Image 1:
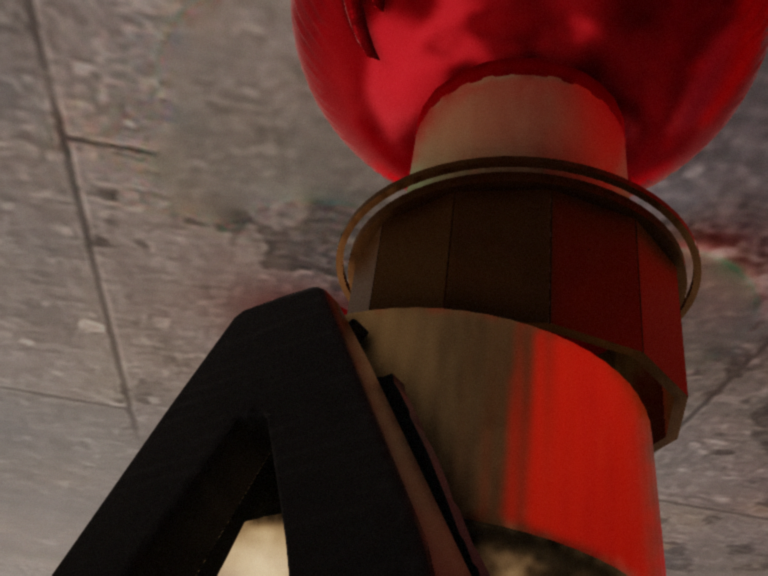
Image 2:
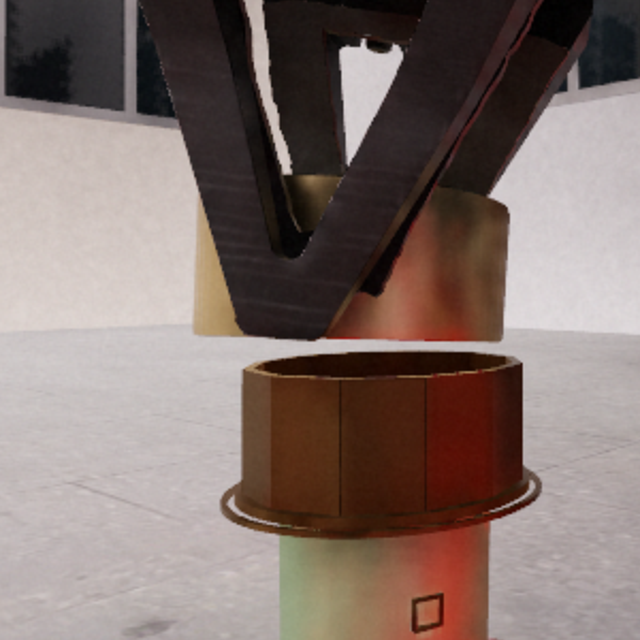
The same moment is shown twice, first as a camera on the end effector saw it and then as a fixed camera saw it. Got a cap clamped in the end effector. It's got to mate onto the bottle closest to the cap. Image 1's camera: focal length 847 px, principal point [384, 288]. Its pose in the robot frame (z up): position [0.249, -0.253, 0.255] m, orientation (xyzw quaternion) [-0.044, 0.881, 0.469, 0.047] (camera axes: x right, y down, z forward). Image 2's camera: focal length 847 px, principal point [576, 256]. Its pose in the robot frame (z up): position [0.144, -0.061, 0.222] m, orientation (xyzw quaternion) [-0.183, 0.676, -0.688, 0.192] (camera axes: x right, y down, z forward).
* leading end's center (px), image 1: [443, 428]
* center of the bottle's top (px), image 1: [505, 413]
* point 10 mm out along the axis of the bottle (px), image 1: [501, 491]
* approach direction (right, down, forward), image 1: [0.12, -0.82, 0.56]
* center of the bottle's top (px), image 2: [387, 361]
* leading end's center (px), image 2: [354, 339]
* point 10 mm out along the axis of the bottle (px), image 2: [387, 297]
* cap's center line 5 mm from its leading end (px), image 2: [355, 308]
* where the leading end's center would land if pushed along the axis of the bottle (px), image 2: [354, 359]
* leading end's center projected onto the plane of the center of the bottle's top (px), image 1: [445, 404]
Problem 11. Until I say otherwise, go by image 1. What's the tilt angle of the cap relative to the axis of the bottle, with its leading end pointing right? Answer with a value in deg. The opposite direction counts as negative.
0.6
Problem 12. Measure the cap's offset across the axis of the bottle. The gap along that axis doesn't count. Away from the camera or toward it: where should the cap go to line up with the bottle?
Away from it
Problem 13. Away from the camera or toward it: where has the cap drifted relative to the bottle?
Toward it
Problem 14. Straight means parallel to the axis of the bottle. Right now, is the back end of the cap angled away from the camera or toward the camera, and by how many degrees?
Toward the camera, 5.0 degrees
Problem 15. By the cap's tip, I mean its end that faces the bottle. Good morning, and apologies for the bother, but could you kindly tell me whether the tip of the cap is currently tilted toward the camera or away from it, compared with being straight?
Away
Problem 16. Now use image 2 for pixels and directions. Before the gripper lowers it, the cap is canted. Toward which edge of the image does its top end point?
Right
